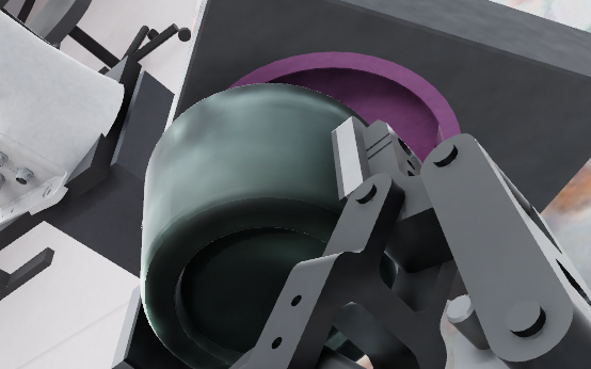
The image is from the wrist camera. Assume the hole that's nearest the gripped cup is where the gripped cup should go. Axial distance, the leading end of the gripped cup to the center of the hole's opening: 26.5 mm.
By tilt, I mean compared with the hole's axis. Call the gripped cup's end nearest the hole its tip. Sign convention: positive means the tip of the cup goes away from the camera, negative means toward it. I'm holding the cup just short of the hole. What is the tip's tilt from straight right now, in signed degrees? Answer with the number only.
14

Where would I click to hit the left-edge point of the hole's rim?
(211, 164)

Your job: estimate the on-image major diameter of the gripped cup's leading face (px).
251 px

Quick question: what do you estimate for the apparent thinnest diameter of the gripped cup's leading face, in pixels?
212 px

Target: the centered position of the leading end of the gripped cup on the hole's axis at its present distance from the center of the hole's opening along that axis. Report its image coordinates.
(328, 220)

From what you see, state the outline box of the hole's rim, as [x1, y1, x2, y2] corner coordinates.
[211, 67, 444, 239]

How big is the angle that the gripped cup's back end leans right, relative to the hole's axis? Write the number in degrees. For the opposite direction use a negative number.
2

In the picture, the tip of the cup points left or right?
left

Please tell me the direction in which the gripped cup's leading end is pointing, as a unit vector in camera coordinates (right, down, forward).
[0.02, -0.55, 0.84]

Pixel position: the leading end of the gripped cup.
(269, 199)

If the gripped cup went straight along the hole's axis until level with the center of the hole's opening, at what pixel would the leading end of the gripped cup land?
(271, 142)

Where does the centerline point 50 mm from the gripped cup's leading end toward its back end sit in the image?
(268, 305)

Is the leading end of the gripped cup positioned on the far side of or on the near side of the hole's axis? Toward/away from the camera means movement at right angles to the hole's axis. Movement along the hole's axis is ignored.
near side

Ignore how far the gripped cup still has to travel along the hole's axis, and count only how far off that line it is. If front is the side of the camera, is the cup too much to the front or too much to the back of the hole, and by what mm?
Too much to the front, 9.6 mm.

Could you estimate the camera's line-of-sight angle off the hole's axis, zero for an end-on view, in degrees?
43°

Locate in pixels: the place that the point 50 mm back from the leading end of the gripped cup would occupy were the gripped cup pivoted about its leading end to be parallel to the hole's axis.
(264, 336)

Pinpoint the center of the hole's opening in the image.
(326, 163)
